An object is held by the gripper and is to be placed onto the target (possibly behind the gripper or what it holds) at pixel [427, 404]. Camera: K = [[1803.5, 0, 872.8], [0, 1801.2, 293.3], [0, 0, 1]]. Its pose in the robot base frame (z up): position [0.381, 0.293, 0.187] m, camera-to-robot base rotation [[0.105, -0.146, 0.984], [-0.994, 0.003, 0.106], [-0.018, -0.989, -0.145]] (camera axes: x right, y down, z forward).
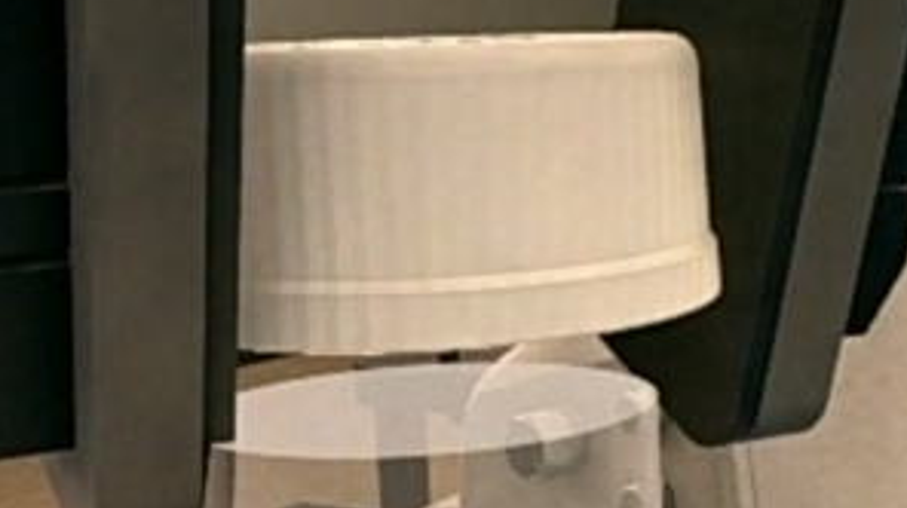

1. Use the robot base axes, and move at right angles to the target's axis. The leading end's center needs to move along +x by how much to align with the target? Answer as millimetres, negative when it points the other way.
-6.5

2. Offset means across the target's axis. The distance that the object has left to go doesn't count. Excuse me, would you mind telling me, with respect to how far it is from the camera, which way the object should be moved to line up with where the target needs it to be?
Nearer the camera

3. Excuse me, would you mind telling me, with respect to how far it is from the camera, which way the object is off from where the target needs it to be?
Too far from the camera

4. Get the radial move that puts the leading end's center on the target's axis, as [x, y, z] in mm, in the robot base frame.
[-6.5, -0.5, 0.0]

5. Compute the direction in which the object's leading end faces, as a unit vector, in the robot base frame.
[0.02, -0.01, -1.00]

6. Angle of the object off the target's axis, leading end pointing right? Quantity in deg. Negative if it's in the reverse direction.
+1

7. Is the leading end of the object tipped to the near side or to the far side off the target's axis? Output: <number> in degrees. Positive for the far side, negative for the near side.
+1

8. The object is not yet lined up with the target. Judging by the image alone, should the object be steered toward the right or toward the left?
Toward the left
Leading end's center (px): (454, 303)
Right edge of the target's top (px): (658, 389)
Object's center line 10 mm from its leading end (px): (443, 129)
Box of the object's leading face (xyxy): [173, 264, 718, 355]
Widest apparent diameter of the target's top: 470 px
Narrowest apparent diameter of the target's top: 90 px
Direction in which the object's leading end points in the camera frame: [0.03, 0.99, 0.16]
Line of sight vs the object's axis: 81°
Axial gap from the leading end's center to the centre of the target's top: 4.6 mm
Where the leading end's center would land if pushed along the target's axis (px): (458, 381)
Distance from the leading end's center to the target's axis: 6.5 mm
